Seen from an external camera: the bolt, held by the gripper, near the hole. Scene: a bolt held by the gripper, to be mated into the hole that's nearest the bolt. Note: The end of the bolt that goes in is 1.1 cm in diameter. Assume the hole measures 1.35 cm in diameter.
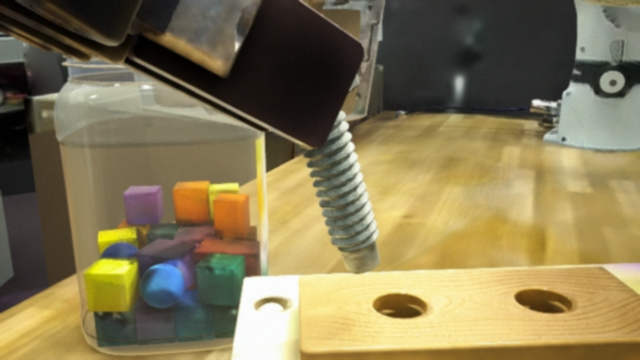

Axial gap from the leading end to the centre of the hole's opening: 12.5 mm
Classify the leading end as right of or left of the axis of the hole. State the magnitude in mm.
Left, 8.9 mm
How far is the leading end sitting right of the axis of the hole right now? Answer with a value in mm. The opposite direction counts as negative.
-8.9
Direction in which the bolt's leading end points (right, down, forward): [0.28, 0.90, 0.33]
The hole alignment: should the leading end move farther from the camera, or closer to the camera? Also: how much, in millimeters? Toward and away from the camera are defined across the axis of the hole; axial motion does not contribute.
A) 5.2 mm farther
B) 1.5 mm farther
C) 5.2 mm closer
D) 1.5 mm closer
A
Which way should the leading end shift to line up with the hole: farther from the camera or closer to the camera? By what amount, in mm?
Farther, 5.2 mm
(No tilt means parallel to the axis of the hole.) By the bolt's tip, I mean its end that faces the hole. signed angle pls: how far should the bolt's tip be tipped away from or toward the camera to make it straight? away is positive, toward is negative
-7°
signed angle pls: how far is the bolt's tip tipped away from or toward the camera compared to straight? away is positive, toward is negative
+7°
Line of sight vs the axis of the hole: 63 degrees
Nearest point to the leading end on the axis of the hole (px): [401, 258]
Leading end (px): [363, 265]
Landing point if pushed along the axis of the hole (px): [363, 313]
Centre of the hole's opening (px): [399, 304]
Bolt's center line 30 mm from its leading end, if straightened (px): [364, 140]
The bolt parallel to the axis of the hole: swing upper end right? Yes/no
Yes
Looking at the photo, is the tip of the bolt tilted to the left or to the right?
To the right.
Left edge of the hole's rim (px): [372, 303]
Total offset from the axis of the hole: 10.3 mm
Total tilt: 17 degrees
